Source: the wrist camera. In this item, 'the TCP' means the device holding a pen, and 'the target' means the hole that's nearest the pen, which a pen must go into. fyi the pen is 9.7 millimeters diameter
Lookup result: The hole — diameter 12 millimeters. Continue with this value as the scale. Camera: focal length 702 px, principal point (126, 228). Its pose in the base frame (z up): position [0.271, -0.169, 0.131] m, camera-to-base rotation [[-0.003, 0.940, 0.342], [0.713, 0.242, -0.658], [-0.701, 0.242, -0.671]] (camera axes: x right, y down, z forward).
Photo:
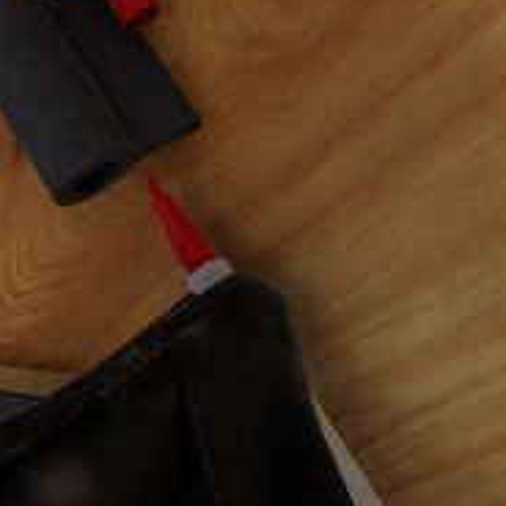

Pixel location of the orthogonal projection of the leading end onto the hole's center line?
(110, 199)

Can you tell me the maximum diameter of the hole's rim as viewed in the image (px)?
53

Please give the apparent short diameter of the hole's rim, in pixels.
17

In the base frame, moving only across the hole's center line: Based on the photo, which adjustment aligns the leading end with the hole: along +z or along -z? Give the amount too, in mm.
9.5 mm +z

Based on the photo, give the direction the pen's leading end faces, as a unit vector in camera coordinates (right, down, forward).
[-0.50, -0.82, 0.27]

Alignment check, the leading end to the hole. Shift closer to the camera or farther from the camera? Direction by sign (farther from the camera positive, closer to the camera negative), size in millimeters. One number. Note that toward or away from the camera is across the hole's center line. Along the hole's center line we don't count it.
-3.9

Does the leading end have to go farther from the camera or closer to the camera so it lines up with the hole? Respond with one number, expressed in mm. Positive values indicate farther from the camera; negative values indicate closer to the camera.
-3.9

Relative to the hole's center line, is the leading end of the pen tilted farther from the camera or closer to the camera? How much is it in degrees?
2 degrees farther

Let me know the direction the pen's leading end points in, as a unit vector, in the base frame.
[-0.68, -0.73, -0.03]

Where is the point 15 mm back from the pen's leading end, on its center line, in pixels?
(183, 235)

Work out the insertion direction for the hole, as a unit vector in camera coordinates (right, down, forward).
[-0.52, -0.82, 0.24]

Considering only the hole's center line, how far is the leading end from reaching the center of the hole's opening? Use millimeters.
6.1 mm

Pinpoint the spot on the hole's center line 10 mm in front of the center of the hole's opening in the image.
(119, 214)

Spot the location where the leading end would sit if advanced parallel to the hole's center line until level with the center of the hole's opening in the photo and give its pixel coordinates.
(135, 159)

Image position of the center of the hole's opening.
(96, 177)

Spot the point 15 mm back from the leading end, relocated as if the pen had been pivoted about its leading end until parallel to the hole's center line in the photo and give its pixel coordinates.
(184, 234)

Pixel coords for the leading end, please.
(149, 180)

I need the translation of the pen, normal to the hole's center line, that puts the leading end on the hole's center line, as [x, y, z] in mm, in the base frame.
[3.0, -2.9, 9.5]

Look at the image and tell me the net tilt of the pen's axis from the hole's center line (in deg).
2
